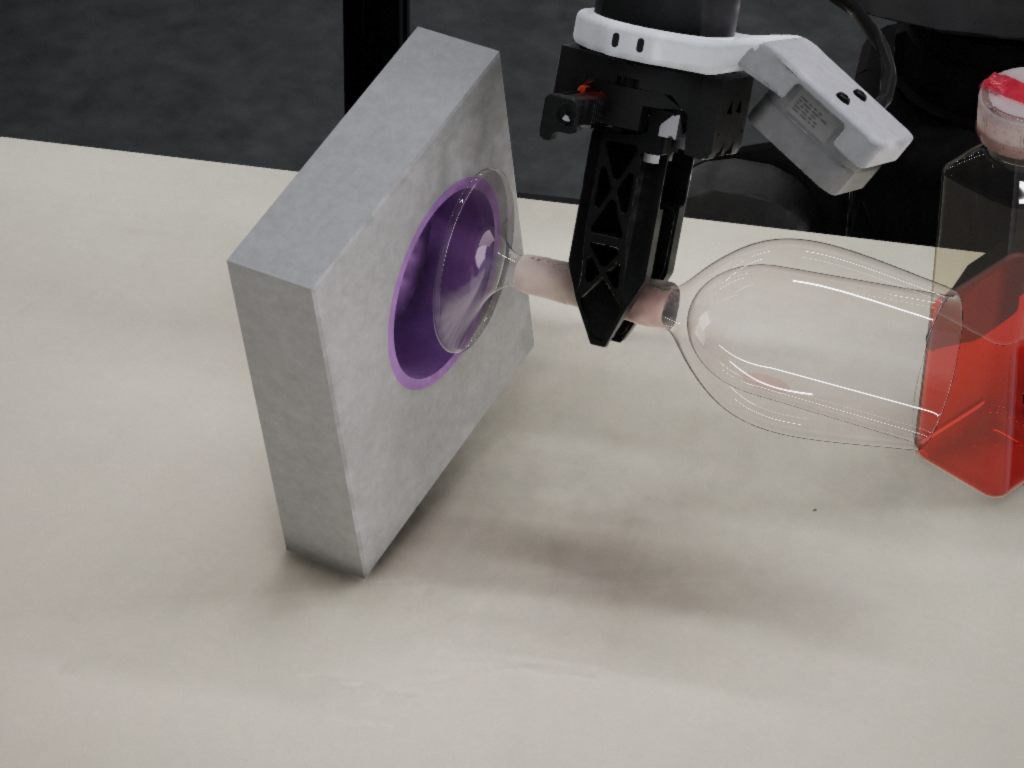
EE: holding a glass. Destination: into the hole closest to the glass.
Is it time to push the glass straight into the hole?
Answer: Not yet. Swing the glass's tail end 5° toward the bottom of the picture and 4° to the near side, pivoting on its leading end. Move the glass 11.0 mm toward the bottom of the picture and 4.3 mm to the near side. Then guide it straight in.
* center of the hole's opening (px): [445, 283]
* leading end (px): [471, 260]
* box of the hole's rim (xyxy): [393, 187, 494, 379]
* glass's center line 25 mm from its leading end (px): [534, 275]
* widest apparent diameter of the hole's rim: 199 px
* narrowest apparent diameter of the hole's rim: 82 px
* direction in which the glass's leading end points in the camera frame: [-0.92, -0.23, 0.33]
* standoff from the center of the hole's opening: 4.8 mm
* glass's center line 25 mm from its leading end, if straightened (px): [531, 280]
